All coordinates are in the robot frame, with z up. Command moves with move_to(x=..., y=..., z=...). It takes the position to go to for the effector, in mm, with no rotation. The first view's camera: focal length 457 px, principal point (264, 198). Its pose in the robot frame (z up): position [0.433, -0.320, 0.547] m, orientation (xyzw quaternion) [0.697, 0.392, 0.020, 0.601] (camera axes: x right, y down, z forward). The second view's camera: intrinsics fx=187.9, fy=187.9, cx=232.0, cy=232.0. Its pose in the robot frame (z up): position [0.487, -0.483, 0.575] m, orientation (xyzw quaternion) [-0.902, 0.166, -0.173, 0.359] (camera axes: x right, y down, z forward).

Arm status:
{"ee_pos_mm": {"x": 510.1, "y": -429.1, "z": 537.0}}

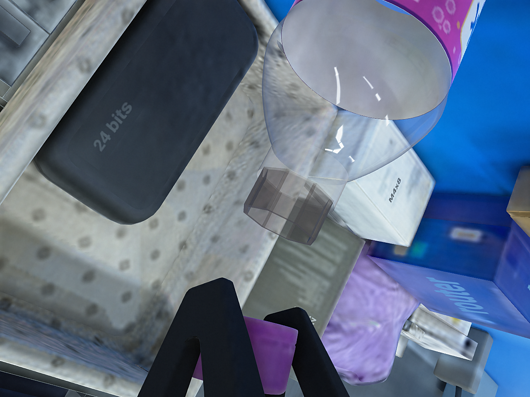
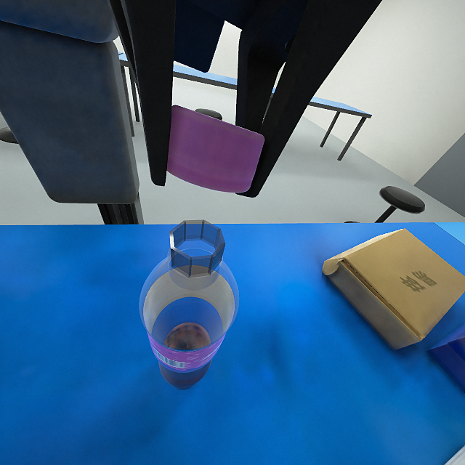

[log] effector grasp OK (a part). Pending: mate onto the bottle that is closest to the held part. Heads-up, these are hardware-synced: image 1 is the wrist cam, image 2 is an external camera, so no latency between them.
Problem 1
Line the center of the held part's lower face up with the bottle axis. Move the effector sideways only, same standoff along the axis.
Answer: move_to(x=507.5, y=-431.6, z=537.0)
